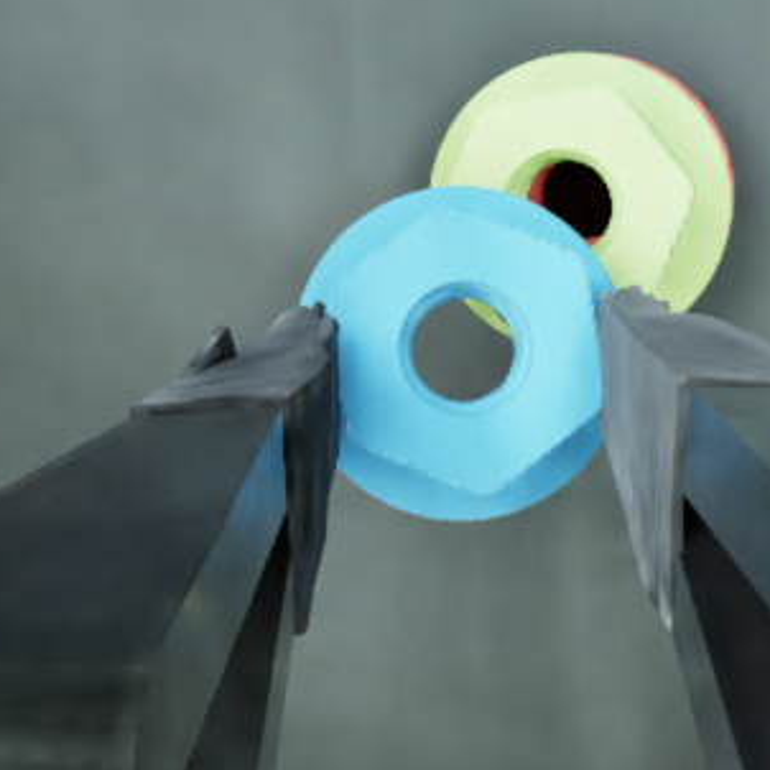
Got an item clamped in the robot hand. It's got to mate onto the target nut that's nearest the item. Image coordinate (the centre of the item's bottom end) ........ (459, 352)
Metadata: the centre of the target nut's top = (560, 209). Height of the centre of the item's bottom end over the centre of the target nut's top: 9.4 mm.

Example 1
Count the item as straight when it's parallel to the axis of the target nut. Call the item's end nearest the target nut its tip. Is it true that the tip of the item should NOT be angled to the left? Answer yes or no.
yes
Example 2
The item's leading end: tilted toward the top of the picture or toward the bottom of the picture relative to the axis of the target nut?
Down
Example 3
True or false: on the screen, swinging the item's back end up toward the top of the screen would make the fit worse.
True
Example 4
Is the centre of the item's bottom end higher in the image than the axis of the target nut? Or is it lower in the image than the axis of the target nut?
Lower
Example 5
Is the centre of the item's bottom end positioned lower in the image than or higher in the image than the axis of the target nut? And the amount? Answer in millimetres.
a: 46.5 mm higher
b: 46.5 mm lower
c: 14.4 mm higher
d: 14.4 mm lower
d
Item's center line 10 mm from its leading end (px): (464, 349)
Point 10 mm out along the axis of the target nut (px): (545, 214)
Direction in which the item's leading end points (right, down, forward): [0.04, 0.06, 1.00]
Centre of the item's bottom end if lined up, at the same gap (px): (546, 213)
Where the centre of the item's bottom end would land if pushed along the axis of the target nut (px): (477, 341)
